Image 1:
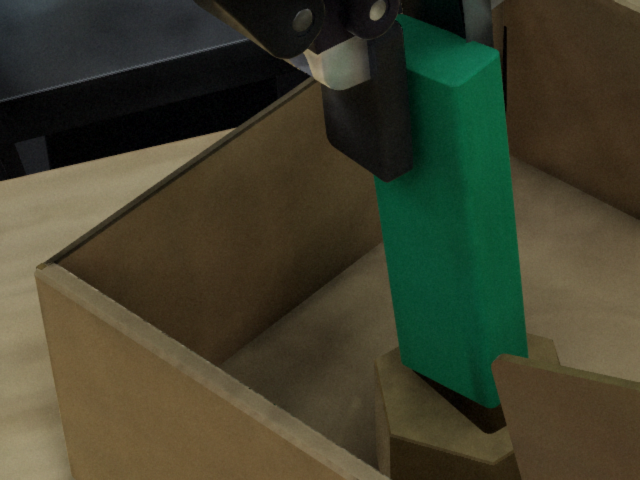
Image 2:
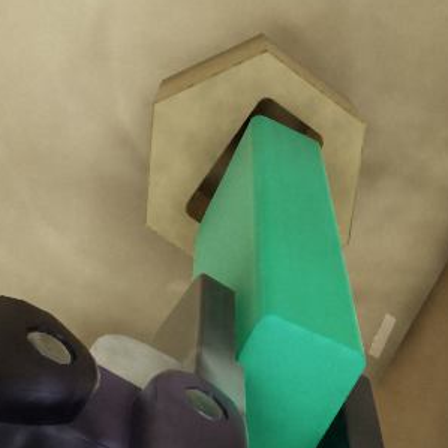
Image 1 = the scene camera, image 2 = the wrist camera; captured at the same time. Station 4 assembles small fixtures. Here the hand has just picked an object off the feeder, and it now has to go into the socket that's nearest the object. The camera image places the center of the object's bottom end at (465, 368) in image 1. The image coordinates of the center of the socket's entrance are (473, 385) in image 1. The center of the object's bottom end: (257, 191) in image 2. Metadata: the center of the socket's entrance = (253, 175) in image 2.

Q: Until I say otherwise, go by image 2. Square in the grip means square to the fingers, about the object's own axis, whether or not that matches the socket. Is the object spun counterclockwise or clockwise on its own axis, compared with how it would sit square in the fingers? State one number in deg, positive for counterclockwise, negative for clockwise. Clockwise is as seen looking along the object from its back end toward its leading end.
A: 9.7
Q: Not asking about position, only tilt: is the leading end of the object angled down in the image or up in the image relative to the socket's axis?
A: Up
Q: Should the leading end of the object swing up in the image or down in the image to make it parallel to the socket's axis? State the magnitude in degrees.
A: Down, 6.1 degrees
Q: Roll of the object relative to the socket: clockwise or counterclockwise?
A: Counterclockwise
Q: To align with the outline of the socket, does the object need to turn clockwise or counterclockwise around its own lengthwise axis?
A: Clockwise
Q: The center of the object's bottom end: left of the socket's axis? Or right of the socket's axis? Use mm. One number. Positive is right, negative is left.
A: 1
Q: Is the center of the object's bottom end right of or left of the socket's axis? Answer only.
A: Right
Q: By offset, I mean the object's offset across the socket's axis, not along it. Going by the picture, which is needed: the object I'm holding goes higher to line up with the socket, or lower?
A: higher
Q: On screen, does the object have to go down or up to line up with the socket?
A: Up
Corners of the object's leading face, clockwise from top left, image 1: (397, 362), (439, 327), (534, 373), (492, 411)
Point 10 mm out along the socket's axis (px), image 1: (473, 355)
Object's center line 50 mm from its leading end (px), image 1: (444, 200)
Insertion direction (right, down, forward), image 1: [0.04, 0.75, 0.66]
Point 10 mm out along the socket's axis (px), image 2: (254, 186)
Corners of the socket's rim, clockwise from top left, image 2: (264, 93), (327, 140), (242, 253), (181, 210)
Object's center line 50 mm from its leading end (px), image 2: (261, 295)
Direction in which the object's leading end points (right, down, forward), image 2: [0.01, -0.50, 0.87]
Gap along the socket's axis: 6 mm
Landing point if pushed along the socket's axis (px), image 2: (256, 184)
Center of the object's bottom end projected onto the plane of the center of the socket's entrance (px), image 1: (464, 386)
